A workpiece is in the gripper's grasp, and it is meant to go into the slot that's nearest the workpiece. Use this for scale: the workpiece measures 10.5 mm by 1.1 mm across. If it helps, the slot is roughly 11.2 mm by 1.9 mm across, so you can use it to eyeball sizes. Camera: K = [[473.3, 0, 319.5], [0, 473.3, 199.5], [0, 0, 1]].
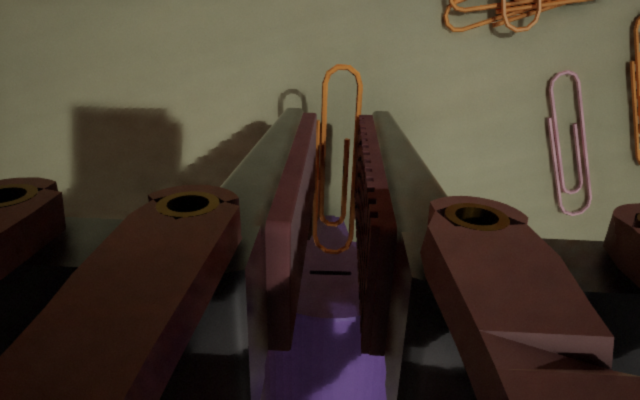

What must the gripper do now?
Twist the workpiece 6° counterclockwise, as seen from its tail end. Then guide it straight in.
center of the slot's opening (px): (330, 272)
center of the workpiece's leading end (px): (331, 253)
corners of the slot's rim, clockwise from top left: (308, 270), (351, 271), (352, 275), (308, 274)
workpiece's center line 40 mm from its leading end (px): (338, 97)
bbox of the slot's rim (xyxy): [308, 270, 352, 275]
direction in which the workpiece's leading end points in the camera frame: [-0.03, 0.91, 0.41]
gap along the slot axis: 6 mm
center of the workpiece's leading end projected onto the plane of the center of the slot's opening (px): (331, 272)
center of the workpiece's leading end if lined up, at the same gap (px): (330, 253)
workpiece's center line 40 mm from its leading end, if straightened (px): (336, 96)
